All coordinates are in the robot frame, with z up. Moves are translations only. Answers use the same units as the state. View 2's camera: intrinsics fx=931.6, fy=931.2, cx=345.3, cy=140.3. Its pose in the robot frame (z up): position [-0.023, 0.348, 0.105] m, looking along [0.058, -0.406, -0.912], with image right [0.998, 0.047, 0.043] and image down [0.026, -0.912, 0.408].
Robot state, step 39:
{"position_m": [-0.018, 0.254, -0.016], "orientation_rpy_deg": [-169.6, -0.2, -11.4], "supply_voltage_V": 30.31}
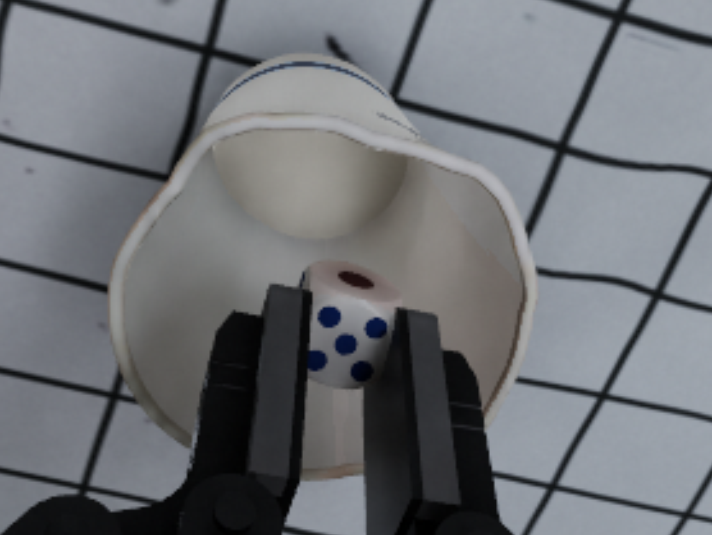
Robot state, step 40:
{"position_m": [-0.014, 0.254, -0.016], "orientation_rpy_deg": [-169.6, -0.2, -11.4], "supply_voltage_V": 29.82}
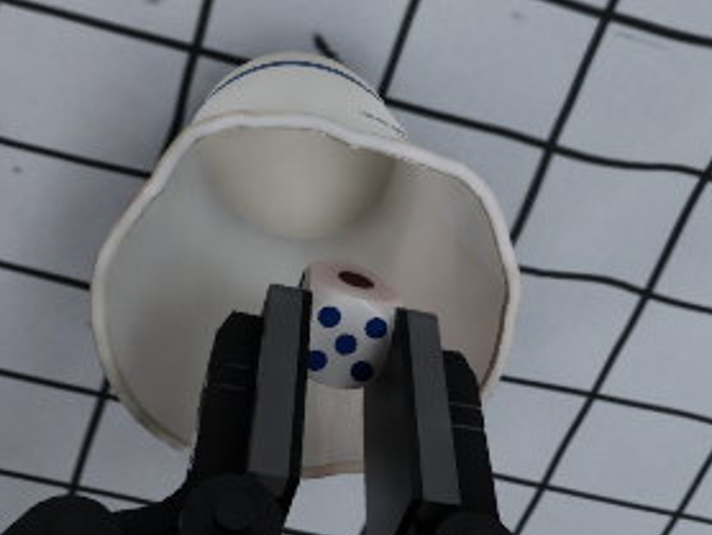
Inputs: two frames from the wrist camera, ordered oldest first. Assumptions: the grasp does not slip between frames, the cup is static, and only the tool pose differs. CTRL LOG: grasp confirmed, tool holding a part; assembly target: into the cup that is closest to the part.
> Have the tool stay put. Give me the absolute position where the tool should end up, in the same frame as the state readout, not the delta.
[-0.014, 0.254, -0.016]
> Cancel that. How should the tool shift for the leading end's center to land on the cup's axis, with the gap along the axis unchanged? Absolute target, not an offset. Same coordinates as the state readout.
[-0.018, 0.250, -0.016]
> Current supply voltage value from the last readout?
29.82 V
